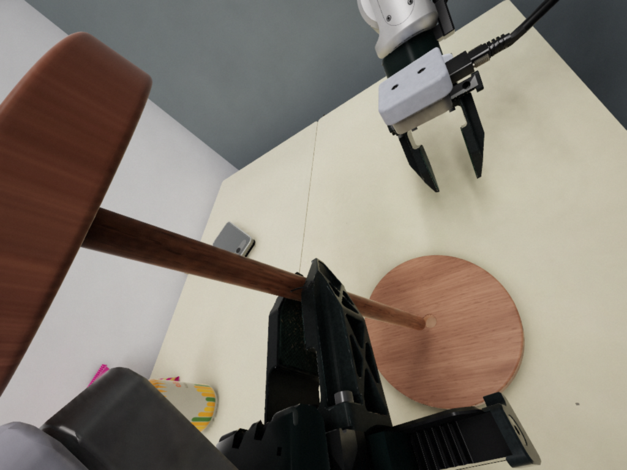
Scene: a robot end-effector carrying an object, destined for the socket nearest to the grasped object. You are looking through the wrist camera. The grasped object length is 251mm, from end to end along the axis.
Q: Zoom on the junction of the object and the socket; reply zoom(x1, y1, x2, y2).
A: zoom(370, 290, 470, 390)
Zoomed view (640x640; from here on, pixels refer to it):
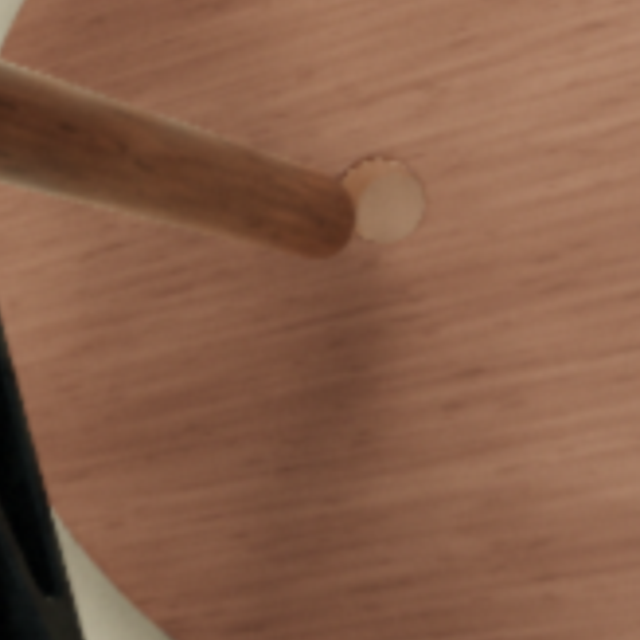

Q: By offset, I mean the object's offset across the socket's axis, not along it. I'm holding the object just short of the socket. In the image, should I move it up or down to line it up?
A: up

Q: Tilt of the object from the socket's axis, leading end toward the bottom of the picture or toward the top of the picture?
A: up

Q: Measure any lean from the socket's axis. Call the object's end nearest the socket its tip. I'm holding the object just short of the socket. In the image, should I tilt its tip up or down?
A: Down

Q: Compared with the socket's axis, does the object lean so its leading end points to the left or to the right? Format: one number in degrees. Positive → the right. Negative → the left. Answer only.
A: 5

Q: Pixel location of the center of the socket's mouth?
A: x=379, y=198

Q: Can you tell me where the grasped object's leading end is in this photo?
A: x=313, y=214

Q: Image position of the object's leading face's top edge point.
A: x=300, y=169

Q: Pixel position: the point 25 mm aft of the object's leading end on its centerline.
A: x=237, y=191

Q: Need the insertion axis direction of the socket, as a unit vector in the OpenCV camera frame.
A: [0.61, 0.47, 0.64]

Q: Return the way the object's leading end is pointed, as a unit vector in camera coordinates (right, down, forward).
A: [0.66, 0.34, 0.67]

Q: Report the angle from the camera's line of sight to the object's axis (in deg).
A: 22

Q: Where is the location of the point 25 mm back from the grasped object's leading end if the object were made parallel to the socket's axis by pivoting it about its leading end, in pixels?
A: x=246, y=165

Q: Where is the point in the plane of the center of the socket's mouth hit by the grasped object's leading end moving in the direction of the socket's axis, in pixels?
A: x=393, y=272
